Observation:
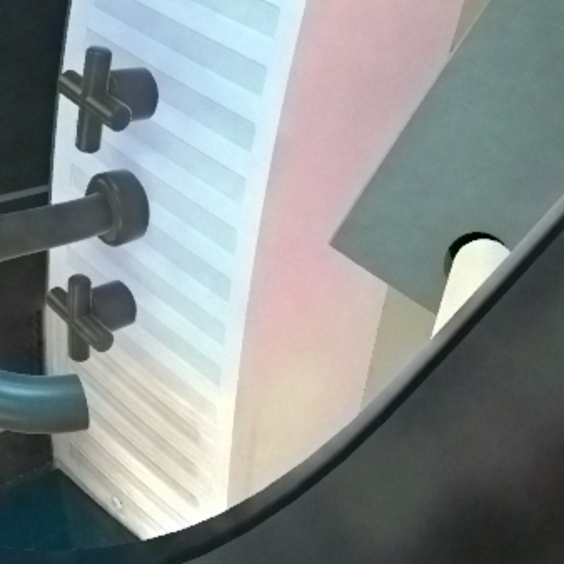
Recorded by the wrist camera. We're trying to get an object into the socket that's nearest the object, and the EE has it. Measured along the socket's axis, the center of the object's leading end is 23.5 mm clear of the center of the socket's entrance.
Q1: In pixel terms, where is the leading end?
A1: (484, 270)

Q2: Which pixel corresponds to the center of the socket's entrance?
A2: (477, 265)

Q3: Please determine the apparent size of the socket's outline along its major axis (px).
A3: 69 px

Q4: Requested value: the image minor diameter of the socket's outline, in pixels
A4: 67 px

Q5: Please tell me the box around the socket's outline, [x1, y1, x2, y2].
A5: [443, 232, 512, 299]

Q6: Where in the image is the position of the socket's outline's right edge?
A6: (512, 265)

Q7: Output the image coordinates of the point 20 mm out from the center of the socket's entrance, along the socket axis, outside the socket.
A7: (476, 284)

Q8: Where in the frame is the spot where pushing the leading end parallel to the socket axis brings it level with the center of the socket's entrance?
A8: (485, 249)

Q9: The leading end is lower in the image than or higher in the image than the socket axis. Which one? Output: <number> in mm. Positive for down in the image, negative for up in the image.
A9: -4.3
